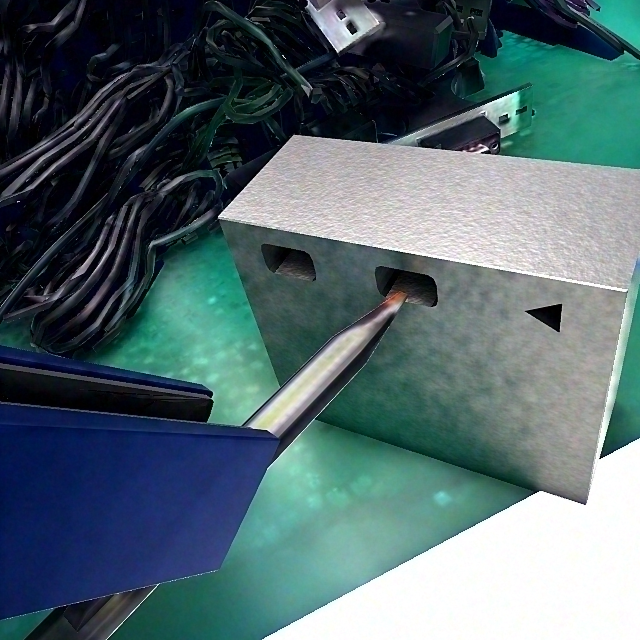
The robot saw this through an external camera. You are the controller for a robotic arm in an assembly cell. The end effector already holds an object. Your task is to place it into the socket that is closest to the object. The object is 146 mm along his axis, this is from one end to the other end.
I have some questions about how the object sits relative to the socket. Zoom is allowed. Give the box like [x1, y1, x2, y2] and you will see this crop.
[300, 240, 450, 390]
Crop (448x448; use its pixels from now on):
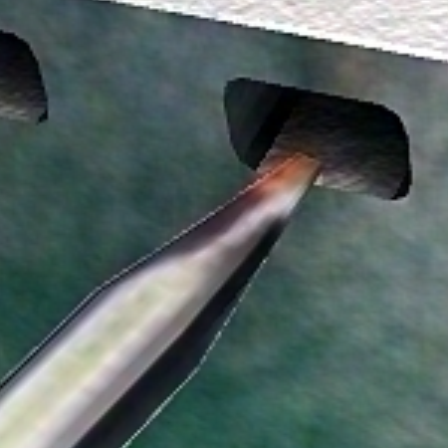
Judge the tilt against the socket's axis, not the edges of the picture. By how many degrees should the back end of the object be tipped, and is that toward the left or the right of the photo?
11.8°, toward the right.
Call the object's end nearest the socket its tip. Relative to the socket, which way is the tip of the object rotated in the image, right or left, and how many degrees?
Right, 11.8 degrees
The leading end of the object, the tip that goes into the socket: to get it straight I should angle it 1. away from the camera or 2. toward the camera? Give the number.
1
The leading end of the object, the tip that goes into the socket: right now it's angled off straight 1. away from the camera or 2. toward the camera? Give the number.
2
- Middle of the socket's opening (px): (316, 139)
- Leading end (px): (311, 161)
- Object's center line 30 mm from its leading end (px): (62, 414)
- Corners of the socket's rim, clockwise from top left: (218, 73), (405, 109), (414, 205), (234, 166)
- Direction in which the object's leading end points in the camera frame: [0.65, -0.63, 0.43]
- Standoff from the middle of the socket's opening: 2 mm
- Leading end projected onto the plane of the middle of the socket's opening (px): (322, 141)
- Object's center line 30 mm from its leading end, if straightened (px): (144, 445)
